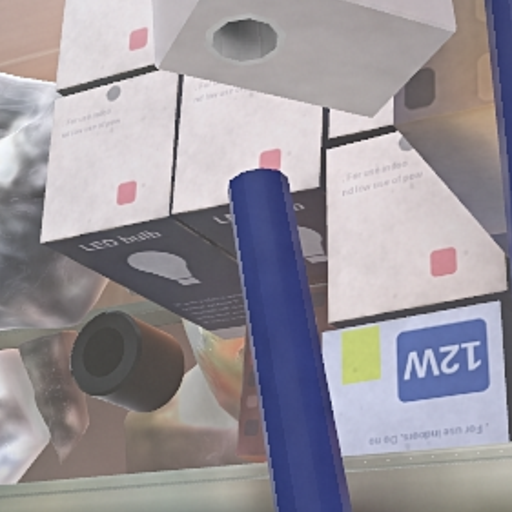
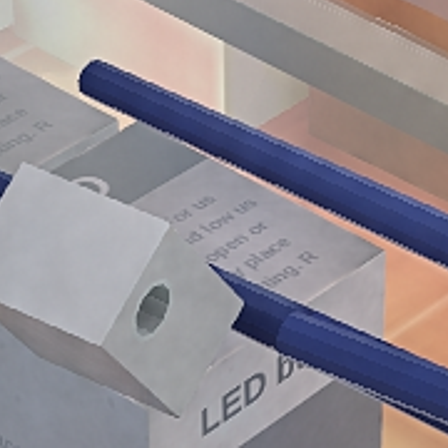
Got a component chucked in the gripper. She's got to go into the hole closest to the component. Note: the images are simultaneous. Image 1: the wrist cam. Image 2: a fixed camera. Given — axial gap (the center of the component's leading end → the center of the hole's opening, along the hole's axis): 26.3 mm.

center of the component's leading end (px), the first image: [257, 184]
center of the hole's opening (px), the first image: [245, 40]
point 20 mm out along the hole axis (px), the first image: [255, 163]
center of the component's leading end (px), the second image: [288, 333]
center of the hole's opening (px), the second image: [152, 310]
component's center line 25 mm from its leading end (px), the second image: [418, 384]
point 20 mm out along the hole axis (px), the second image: [248, 351]
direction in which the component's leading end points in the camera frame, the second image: [-0.90, -0.31, 0.30]
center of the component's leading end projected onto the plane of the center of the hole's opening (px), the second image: [161, 280]
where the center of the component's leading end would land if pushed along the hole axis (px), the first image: [243, 15]
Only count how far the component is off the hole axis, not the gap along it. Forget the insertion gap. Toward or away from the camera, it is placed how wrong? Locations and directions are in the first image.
Too much toward the camera
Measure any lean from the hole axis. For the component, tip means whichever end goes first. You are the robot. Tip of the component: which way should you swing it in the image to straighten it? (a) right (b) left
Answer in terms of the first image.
a
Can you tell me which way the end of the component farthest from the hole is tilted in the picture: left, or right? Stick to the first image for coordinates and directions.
Right
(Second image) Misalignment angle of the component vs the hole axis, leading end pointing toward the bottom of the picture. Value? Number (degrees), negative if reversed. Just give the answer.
1
